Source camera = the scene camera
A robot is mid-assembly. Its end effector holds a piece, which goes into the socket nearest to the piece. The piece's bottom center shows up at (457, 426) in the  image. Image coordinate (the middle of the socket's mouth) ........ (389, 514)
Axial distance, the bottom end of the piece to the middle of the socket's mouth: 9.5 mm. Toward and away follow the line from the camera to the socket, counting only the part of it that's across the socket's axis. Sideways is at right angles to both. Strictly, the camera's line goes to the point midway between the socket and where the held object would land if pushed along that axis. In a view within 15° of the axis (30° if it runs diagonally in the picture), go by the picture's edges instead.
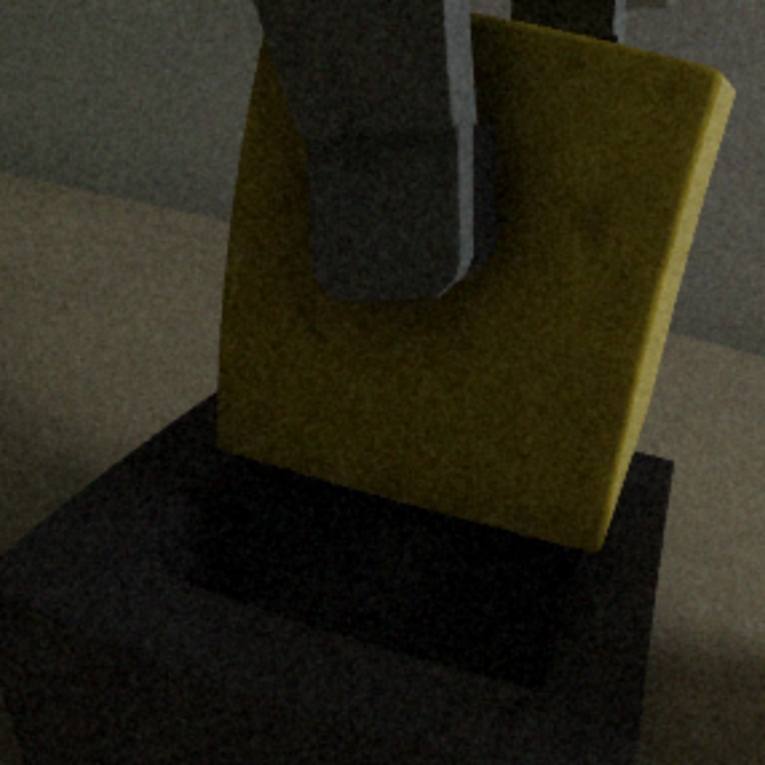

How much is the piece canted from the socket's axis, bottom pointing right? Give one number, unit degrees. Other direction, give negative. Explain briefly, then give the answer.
Bottom at (457, 426)
50 mm back along its center line: (518, 121)
If it were straight, that would be at (524, 122)
The difference has a component of 6.8 px left
At about 6.49 px/mm, that's 6.8 / 6.49 = 1.0 mm
Its tail end leans asin(1.0 / 50) = 1° that way, so its bottom points right
So: 1
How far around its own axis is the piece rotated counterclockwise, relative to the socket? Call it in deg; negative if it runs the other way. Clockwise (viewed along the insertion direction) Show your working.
Across its bottom, its midline runs from (303, 385) to (627, 469)
Matched to the socket, that would run from (301, 386) to (628, 468)
So it's rolled about 1° clockwise
So: -1
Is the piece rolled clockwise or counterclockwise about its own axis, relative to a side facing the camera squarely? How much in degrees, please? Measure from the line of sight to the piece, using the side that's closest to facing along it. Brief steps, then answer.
Across its bottom, its midline runs from (303, 385) to (627, 469)
Square to the camera, that would run from (287, 401) to (628, 450)
So it's rolled about 15° clockwise
So: Clockwise, 15°
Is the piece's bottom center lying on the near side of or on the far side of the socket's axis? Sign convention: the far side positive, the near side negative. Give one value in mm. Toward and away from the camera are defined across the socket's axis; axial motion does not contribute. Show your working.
Bottom at (457, 426), socket at (389, 514)
Gap along the axis ≈ 9.5 mm
Pushed straight in, it lands at (450, 477)
Its miss has a component of 45.2 px to the far side
Scale that way ≈ 3.04 px/mm
Offset = 45.2 / 3.04 = 14.9 mm
So: 14.9
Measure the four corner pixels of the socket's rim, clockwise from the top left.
(119, 558), (301, 398), (602, 481), (541, 690)
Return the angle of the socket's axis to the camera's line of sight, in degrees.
59°
